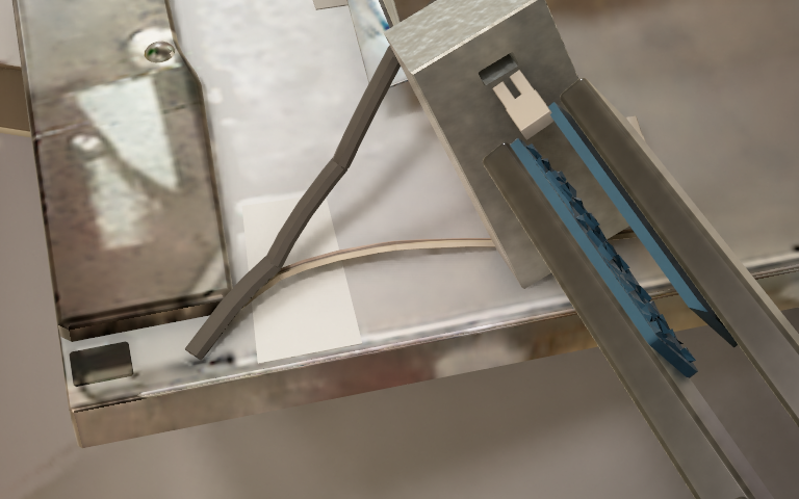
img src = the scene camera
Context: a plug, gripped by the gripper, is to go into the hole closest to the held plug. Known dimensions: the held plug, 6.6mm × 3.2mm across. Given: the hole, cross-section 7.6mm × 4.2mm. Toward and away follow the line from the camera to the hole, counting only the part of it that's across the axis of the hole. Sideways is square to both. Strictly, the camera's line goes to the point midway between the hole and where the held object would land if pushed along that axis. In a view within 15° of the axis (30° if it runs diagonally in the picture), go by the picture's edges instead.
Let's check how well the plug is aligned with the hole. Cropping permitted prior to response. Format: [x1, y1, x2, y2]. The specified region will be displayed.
[450, 40, 560, 150]
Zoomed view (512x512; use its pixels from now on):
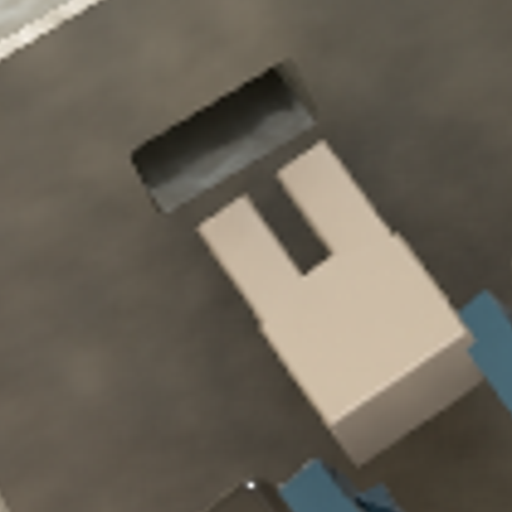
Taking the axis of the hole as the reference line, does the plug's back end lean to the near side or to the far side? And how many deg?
1.0° to the near side
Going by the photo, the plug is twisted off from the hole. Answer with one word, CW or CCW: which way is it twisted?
CCW
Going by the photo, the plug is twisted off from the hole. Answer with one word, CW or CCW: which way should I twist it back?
CW
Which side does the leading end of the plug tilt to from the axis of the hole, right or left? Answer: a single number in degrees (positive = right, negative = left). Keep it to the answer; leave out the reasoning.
0.4
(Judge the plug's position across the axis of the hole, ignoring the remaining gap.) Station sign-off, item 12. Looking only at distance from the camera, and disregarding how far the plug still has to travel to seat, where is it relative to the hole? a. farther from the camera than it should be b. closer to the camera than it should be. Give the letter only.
a
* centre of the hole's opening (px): (225, 136)
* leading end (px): (273, 203)
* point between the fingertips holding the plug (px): (495, 476)
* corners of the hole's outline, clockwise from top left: (127, 152), (292, 55), (322, 120), (159, 217)
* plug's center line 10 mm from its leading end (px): (379, 353)
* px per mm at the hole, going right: 25.3
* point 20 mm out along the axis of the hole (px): (447, 442)
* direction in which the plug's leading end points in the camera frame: [-0.38, -0.64, 0.67]
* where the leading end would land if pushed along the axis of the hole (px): (250, 172)
